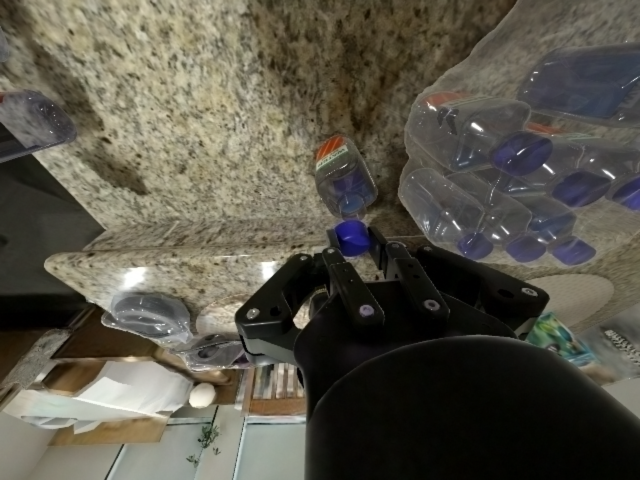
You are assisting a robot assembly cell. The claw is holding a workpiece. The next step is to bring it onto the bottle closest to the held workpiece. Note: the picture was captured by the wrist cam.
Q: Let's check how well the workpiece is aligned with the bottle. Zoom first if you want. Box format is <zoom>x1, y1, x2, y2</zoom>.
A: <zoom>290, 160, 390, 260</zoom>
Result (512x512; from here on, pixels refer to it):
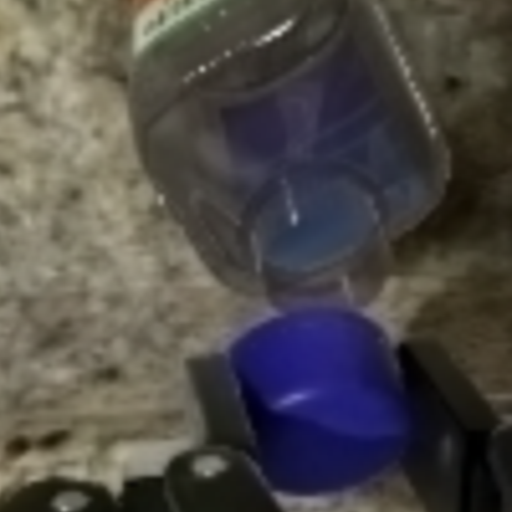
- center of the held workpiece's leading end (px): (305, 369)
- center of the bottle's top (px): (325, 270)
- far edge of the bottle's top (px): (338, 321)
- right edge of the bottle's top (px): (391, 251)
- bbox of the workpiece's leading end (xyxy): [217, 305, 394, 424]
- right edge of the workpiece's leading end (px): (393, 347)
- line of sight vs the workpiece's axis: 50°
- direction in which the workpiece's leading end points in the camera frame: [-0.07, -0.77, 0.63]
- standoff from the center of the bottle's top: 26.7 mm
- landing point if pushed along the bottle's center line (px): (285, 283)
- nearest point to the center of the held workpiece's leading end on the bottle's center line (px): (350, 355)
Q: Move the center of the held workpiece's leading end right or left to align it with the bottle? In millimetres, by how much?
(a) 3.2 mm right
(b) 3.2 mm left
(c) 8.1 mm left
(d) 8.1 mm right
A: d
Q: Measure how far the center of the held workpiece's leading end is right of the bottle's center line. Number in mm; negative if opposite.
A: -8.1
